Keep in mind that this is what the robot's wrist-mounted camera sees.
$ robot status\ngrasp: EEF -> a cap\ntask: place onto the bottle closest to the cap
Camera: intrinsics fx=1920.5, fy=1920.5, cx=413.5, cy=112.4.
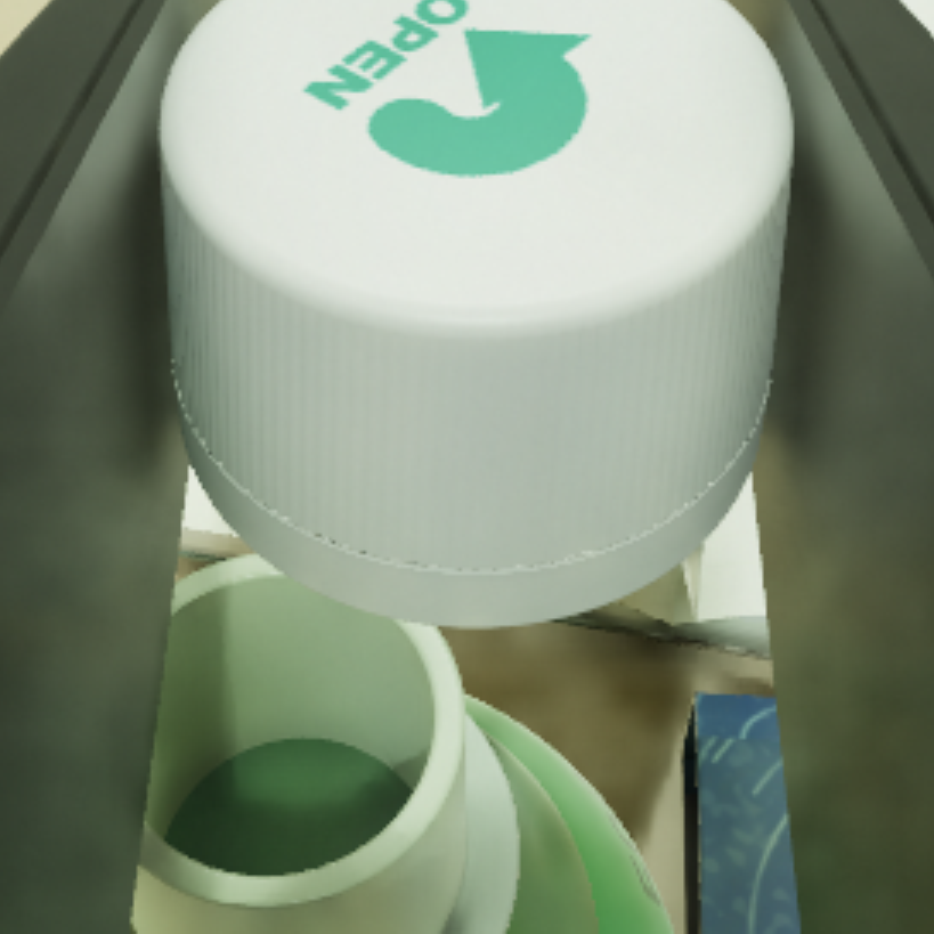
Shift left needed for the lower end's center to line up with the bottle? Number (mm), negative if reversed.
13
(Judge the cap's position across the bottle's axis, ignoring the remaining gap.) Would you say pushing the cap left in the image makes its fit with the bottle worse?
No
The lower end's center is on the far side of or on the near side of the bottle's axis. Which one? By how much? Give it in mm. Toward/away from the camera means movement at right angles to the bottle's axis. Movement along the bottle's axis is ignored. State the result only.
0 mm
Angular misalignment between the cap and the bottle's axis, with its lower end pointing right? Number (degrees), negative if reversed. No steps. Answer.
-1
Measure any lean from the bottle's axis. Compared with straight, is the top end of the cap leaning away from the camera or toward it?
Away
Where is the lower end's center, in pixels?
(469, 383)
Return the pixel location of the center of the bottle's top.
(274, 715)
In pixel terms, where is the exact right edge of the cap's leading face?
(755, 364)
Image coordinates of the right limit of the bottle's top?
(466, 698)
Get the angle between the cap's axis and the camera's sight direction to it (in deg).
41
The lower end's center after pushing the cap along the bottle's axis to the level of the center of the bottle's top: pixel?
(469, 694)
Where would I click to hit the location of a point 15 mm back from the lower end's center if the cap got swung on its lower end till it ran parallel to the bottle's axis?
(470, 195)
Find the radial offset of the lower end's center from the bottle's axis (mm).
13
